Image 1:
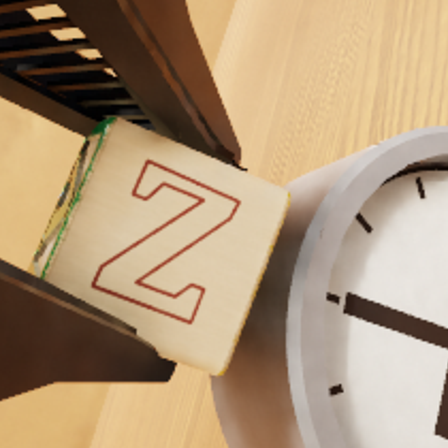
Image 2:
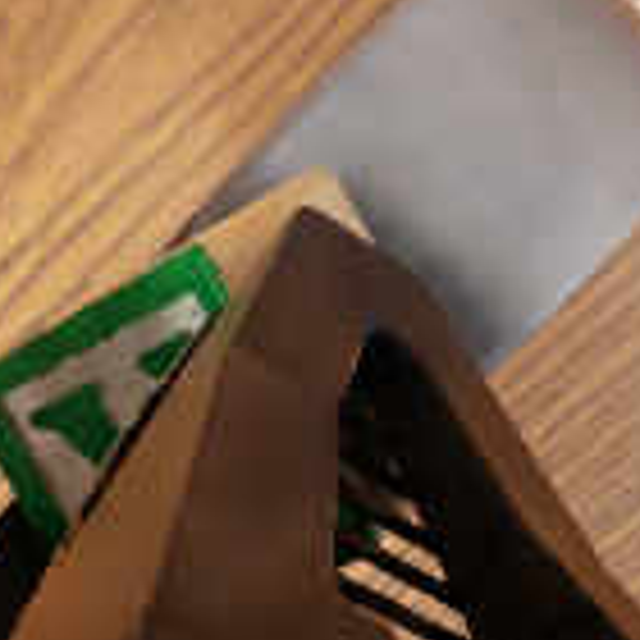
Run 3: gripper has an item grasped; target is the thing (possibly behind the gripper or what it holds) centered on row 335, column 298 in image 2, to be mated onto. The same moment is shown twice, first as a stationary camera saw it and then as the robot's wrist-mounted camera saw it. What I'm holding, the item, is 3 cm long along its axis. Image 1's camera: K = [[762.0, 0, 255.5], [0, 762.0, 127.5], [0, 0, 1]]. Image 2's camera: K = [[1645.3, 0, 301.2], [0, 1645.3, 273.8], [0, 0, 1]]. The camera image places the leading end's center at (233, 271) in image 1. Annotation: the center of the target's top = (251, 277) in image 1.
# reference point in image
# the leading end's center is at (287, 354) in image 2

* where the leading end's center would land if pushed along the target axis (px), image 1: (252, 279)
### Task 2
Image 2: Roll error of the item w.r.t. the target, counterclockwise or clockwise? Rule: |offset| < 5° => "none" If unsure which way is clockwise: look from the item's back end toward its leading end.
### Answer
clockwise
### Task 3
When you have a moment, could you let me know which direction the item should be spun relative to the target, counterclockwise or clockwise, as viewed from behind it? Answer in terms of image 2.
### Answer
Counterclockwise
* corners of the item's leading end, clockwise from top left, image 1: (240, 187), (296, 192), (224, 381), (180, 337)
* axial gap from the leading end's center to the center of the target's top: 0.37 cm
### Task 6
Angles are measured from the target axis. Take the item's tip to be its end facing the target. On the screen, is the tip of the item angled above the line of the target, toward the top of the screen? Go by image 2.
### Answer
No
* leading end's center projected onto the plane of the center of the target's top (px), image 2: (299, 341)
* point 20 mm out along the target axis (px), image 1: (144, 236)
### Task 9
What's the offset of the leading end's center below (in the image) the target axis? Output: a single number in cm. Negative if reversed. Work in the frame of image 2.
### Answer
0.06
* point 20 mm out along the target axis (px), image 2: (224, 412)
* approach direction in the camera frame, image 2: [0.34, -0.32, 0.89]
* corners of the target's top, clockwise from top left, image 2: (237, 168), (467, 394), (357, 495), (138, 279)
